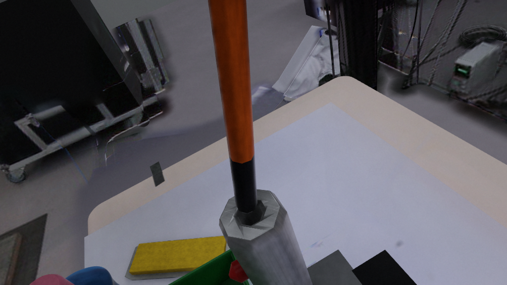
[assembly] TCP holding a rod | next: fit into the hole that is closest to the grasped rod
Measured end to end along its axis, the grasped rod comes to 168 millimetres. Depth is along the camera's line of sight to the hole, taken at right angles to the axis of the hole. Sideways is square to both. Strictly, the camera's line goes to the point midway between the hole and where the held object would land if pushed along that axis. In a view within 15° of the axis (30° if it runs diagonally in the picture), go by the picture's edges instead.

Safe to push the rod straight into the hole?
No. Swing the rod's back end 12 degrees to the left and 6 degrees away from the viewer, pivoting on its lower end. Then guide it straight in.

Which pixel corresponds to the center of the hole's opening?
[249, 212]

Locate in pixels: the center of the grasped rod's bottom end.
[246, 208]

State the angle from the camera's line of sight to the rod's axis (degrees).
35

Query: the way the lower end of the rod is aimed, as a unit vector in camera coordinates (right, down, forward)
[0.04, 0.72, 0.69]

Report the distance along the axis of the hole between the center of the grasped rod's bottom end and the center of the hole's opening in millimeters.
2.4 mm

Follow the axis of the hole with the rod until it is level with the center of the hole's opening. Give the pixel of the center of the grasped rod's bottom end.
[248, 212]
